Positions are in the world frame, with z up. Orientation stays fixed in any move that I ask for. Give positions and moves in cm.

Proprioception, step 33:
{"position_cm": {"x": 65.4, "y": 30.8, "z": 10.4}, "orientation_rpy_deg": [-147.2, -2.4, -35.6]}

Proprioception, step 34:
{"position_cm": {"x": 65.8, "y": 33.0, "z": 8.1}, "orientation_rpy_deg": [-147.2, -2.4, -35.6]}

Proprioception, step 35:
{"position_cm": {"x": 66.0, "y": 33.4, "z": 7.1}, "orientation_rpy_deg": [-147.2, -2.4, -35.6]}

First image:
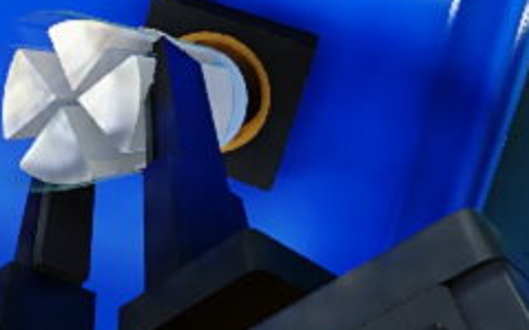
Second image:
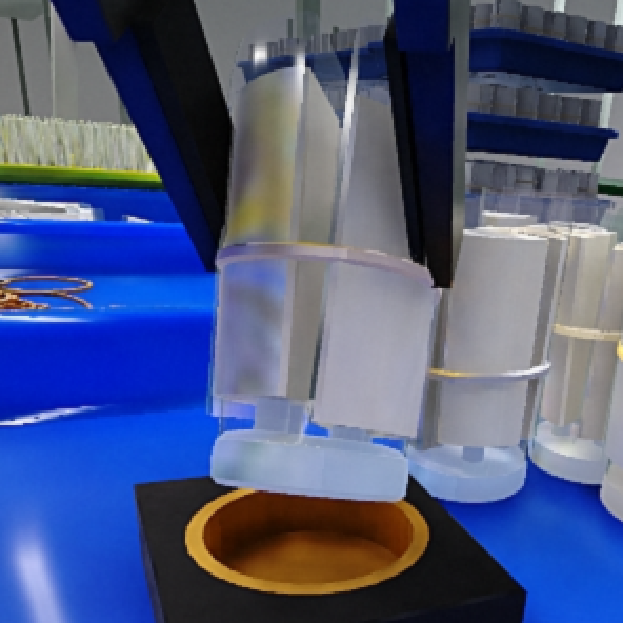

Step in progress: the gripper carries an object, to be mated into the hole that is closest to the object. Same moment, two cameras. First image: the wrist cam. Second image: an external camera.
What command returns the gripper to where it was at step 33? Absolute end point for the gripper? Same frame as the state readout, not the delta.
{"x": 65.4, "y": 30.8, "z": 10.4}
